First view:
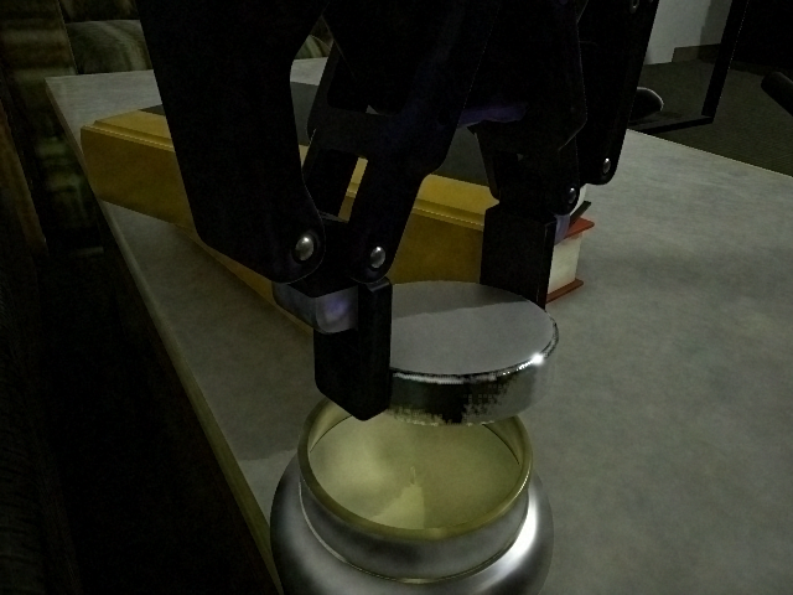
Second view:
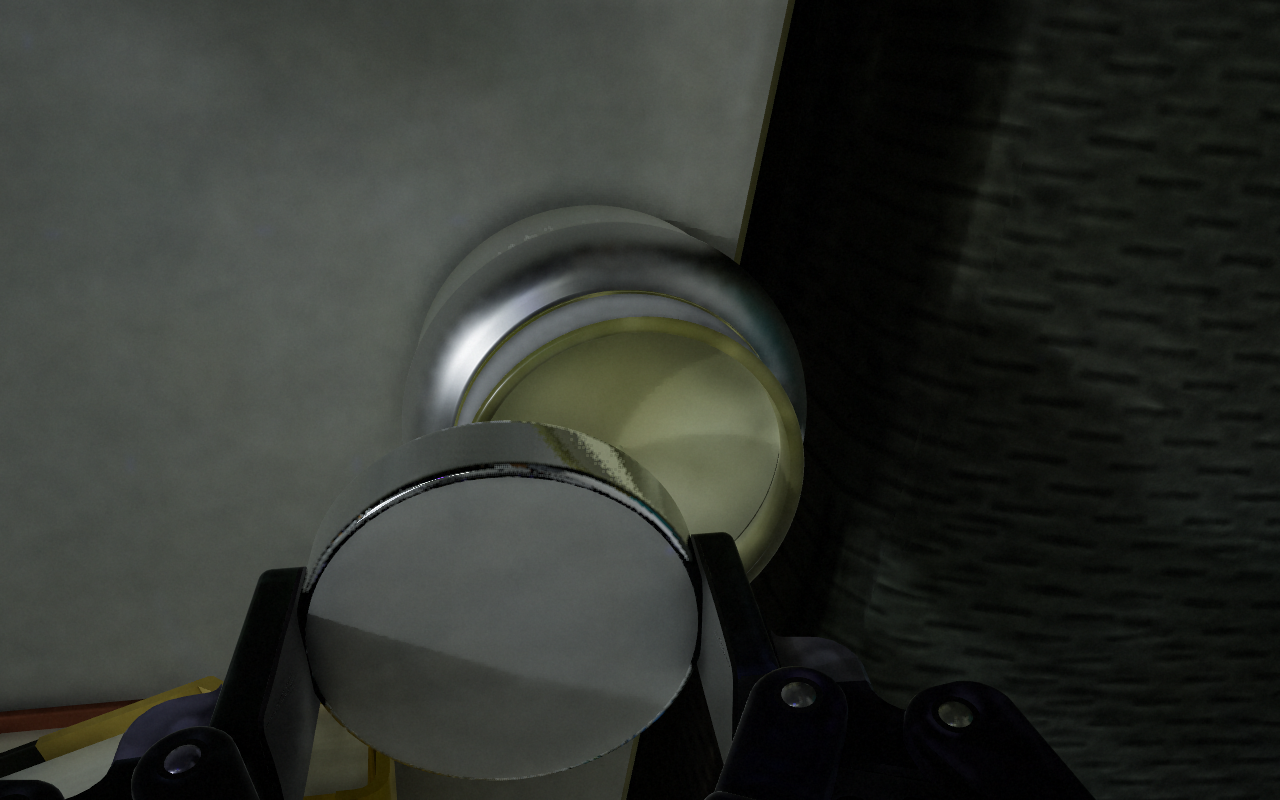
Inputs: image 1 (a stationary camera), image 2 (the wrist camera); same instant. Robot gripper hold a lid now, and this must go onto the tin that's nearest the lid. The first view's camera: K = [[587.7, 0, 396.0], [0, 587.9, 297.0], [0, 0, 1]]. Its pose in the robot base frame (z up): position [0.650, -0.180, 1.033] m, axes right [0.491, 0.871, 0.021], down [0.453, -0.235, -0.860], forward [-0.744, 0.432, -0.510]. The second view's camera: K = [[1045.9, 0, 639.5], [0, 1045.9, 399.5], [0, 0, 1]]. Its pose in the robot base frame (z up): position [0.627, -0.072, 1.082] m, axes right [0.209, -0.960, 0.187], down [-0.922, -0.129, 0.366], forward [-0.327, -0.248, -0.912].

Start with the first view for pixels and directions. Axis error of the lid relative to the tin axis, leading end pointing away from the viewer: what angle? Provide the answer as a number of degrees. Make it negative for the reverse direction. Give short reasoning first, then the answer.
If it were straight, the lid would be seen about 53° from end-on
It's seen about 61° from end-on
Its rear end leans 61 - 53 = 8° away from the viewer, so its leading end points toward the viewer
=> -8
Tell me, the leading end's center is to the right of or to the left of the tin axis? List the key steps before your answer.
Leading end at [442, 362], tin at [415, 437]
Gap along the axis ≈ 5.6 mm
Pushed straight on, it lands at [441, 377]
Its miss has a component of 22.7 px to the right
Scale that way ≈ 3.58 px/mm
Offset = 22.7 / 3.58 = 6.3 mm
=> right
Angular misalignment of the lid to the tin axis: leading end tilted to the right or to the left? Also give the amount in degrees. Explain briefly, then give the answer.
Leading end at [442, 362]
10 mm back along its center line: [443, 331]
If it were straight, that would be at [445, 333]
The difference has a component of 1.5 px to the left
At about 3.51 px/mm, that's 1.5 / 3.51 = 0.4 mm
Its rear end leans asin(0.4 / 10) = 2° that way, so its leading end points to the right
=> right, 2°
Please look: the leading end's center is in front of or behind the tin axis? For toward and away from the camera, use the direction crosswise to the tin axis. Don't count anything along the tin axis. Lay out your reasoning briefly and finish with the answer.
The first view: leading end at [442, 362], tin at [415, 437]
The second view: leading end at [506, 585], tin at [636, 488]
Let g be the gap along the axis, d the offset away from the first view's camera, and s the offset to the right in the first view
s ≈ 6.3 mm
In the first view it looks 21.8 mm out along the axis: 0.72 g + 0.69 d - 0.02 s = 21.8
In the second view it looks -26.2 mm across the axis (right is positive): -0.92 d - 0.39 s = -26.2
Solving: g = 5.7 mm, d = 25.8 mm
=> behind
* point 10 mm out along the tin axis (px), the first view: [416, 408]
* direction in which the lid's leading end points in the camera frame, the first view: [0.01, 0.92, 0.39]
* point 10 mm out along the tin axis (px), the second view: [647, 515]
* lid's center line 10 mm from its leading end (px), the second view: [506, 624]
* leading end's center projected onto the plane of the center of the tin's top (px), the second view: [503, 567]
